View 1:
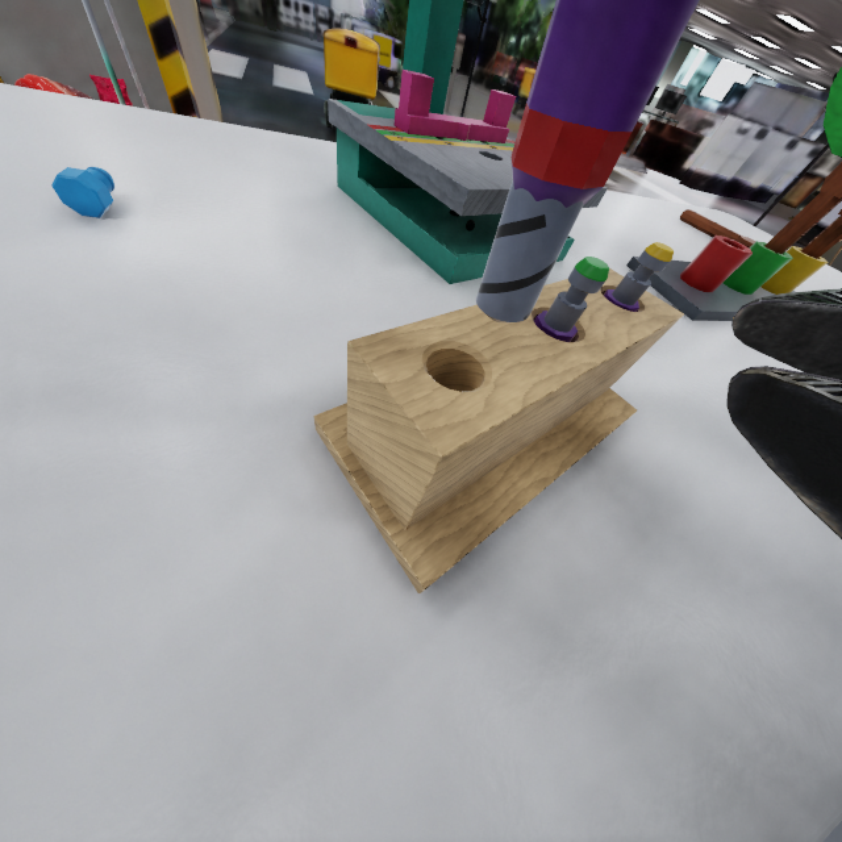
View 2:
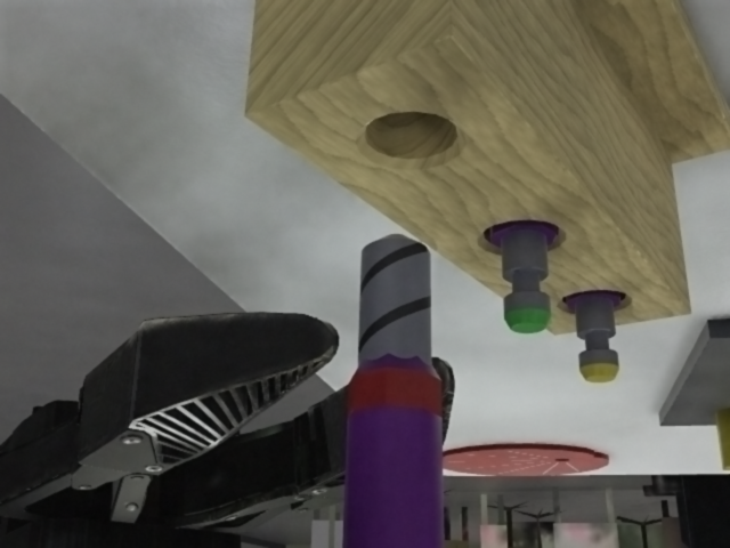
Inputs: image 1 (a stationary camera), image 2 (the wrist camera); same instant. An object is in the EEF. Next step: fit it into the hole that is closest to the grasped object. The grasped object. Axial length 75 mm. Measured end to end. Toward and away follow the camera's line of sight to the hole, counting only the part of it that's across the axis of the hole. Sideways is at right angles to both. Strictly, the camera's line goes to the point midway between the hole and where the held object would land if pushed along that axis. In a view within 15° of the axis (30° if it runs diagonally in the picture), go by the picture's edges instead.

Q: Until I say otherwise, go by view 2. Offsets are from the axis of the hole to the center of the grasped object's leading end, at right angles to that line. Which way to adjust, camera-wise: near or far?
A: Near.
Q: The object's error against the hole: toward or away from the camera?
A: Away
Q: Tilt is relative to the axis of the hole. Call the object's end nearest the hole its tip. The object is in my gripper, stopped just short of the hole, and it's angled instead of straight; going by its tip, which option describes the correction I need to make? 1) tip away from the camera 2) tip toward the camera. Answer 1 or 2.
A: 2
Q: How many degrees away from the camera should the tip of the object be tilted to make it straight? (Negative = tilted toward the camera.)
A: -3°
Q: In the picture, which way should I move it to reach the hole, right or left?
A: right
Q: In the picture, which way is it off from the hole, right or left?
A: left
